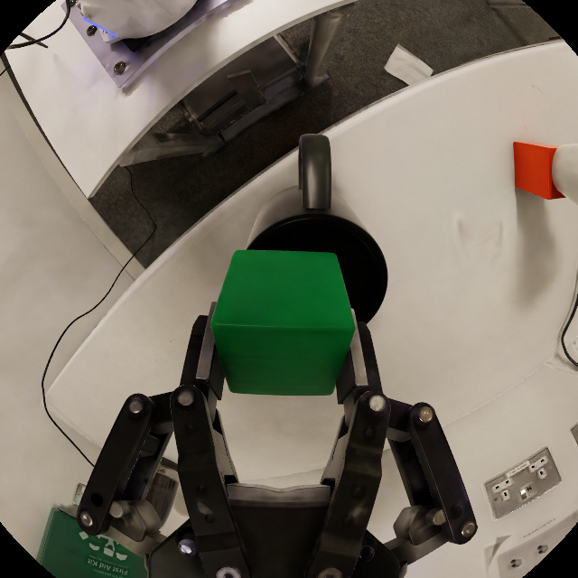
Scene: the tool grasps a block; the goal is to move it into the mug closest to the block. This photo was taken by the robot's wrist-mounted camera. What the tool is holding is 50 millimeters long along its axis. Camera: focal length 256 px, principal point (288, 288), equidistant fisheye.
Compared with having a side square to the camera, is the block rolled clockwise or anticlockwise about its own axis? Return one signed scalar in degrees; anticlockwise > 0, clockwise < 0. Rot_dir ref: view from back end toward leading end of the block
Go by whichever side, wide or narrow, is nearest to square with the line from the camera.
0

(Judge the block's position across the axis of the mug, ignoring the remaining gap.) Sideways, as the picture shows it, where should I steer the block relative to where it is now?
Further right

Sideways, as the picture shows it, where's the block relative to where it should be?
Too far left

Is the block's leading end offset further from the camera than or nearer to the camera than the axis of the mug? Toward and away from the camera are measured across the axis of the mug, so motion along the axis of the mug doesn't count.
Nearer

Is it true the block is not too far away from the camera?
Yes

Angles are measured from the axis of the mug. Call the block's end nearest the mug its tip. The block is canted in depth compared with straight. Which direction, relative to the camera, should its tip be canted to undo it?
Away from the camera

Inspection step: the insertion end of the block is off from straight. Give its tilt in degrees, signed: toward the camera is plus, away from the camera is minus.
7°

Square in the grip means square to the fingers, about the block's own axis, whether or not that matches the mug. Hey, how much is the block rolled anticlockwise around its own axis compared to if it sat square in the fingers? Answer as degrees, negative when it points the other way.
1

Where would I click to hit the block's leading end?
(284, 289)

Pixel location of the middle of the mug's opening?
(314, 292)

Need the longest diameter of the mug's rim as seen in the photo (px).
138

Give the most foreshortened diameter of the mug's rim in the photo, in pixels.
117

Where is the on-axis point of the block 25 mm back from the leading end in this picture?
(283, 323)

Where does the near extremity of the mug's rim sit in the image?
(313, 224)

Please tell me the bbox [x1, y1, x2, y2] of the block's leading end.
[234, 248, 336, 322]

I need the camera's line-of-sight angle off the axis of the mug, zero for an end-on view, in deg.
33

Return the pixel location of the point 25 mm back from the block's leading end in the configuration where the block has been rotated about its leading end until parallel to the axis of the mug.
(282, 319)

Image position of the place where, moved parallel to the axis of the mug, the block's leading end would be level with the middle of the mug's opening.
(284, 286)

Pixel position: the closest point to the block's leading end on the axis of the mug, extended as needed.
(314, 295)
